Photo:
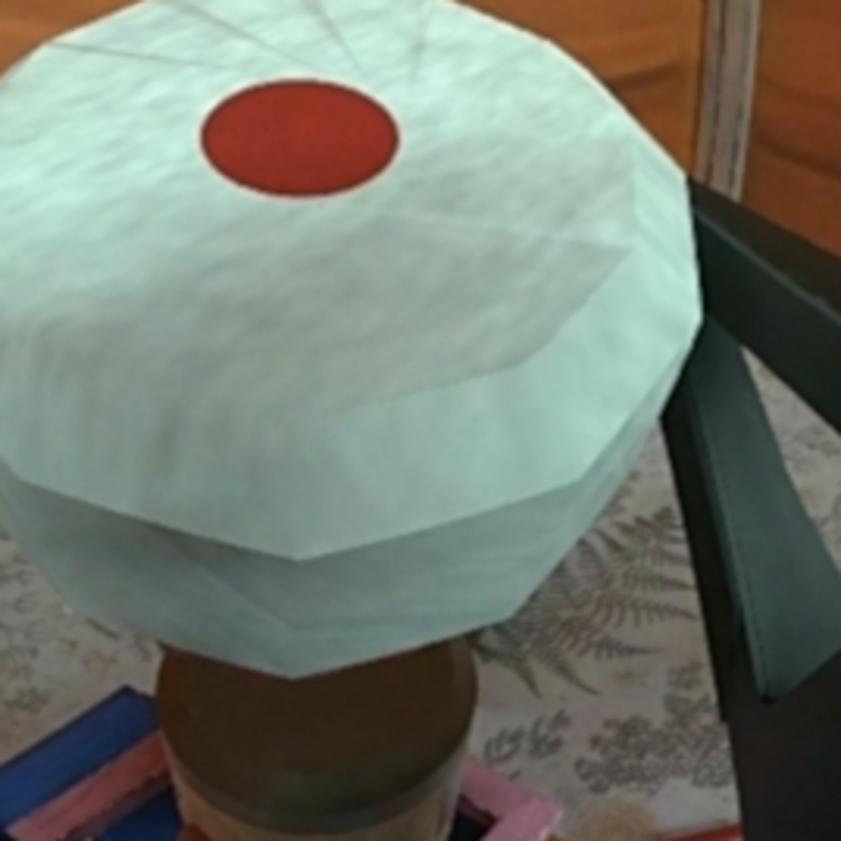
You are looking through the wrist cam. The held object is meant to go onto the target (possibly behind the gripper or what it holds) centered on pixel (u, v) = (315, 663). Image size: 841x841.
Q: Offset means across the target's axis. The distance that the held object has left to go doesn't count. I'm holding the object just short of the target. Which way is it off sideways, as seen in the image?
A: Left.

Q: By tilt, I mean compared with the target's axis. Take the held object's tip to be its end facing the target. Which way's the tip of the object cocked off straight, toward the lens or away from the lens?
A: Away

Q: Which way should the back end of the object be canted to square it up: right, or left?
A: It should be canted left.

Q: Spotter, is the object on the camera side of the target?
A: No

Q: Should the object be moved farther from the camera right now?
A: No
